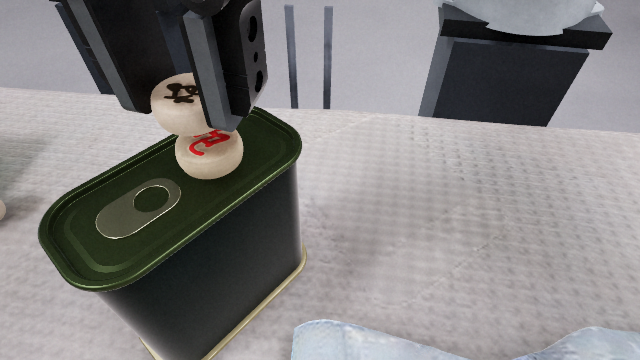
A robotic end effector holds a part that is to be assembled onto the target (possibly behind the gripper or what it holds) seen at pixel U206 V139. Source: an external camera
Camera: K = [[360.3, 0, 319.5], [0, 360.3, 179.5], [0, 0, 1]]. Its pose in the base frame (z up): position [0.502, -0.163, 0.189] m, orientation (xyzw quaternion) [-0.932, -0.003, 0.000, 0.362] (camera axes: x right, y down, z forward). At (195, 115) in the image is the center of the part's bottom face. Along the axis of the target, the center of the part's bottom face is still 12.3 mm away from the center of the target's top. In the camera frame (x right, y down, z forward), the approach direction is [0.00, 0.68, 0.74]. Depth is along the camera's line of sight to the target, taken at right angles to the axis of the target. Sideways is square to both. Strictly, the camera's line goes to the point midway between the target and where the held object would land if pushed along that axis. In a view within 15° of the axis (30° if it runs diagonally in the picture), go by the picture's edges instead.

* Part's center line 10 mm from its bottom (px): (188, 90)
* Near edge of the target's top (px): (213, 159)
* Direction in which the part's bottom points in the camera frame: [-0.03, 0.68, 0.73]
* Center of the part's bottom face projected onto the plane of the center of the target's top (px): (203, 142)
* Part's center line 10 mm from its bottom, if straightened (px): (187, 90)
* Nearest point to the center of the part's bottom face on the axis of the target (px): (198, 112)
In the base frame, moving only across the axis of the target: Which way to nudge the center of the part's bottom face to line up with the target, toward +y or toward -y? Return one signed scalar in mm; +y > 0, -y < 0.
2.0
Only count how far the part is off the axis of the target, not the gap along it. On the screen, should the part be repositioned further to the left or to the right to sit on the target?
It should be repositioned further to the right.
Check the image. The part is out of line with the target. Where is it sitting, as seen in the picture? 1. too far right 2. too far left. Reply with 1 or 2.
2
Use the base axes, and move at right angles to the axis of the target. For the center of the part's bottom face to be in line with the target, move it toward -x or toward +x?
+x
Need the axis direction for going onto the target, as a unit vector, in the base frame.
[0.00, 0.00, -1.00]
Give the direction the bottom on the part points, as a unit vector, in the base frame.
[-0.03, -0.01, -1.00]
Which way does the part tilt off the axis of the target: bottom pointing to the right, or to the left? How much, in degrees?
2° left
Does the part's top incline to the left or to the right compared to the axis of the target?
Right
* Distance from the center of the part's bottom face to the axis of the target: 2.1 mm
